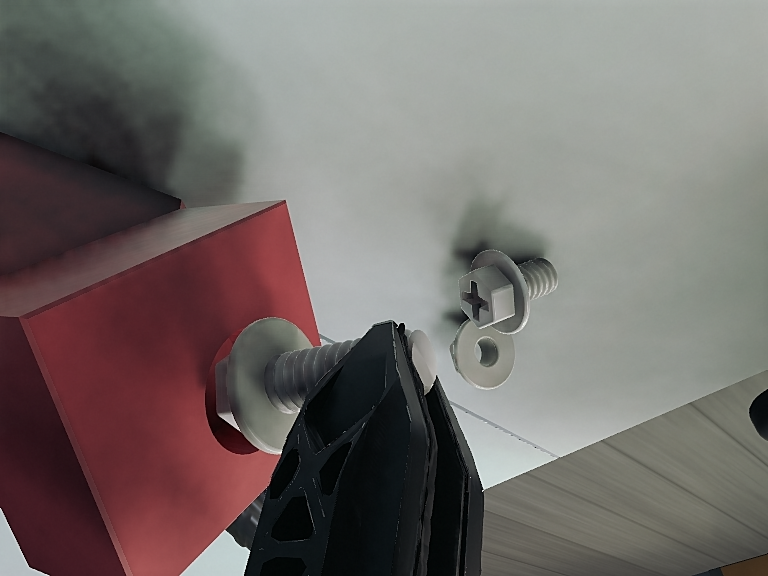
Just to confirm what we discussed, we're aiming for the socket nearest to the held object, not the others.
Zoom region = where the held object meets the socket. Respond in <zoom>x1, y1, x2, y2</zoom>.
<zoom>30, 116, 490, 576</zoom>
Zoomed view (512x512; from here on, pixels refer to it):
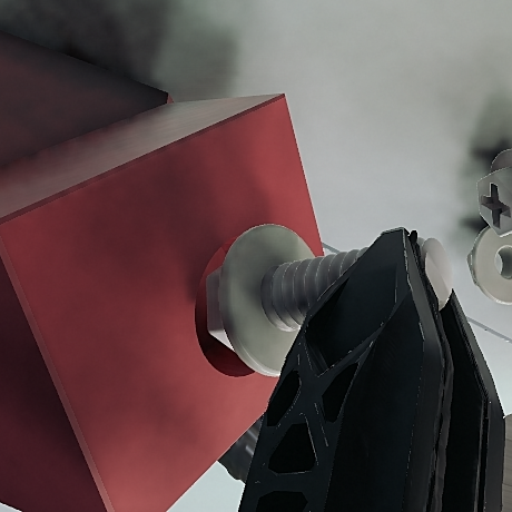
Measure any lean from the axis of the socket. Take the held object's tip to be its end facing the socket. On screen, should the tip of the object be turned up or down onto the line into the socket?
up
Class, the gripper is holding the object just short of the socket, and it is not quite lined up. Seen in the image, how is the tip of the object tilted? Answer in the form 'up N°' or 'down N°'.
down 12°
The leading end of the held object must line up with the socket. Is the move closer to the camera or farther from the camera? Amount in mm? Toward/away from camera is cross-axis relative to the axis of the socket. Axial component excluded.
Farther, 10.0 mm
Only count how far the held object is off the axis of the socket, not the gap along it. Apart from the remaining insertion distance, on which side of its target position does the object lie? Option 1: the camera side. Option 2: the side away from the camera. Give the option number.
1
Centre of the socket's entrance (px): [248, 304]
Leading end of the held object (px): [238, 305]
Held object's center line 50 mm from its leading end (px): [422, 274]
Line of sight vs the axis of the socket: 48°
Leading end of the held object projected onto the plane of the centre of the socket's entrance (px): [220, 303]
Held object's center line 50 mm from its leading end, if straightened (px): [425, 327]
